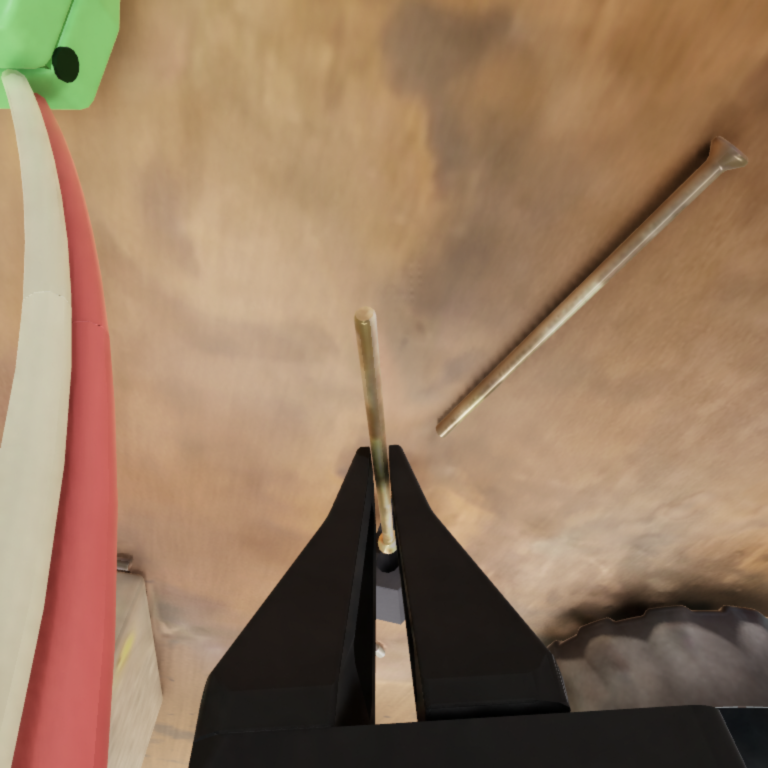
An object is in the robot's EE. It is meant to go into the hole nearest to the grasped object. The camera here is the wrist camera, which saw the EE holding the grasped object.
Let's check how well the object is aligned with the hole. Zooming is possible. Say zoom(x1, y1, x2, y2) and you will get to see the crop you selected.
zoom(340, 450, 490, 600)
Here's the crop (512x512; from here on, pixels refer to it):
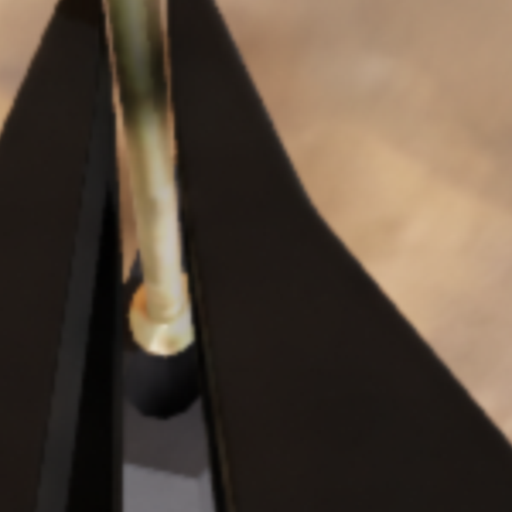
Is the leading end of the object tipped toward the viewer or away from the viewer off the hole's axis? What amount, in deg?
Away, 13°
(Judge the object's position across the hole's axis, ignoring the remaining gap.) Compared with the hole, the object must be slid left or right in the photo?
Left
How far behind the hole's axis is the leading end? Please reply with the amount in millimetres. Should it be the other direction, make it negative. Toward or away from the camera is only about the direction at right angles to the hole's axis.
3.5
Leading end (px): [167, 316]
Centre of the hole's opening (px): [165, 376]
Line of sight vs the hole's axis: 29°
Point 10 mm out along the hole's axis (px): [160, 328]
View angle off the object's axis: 18°
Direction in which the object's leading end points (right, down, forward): [0.04, 0.58, 0.81]
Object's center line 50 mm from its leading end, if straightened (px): [138, 18]
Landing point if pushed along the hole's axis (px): [170, 347]
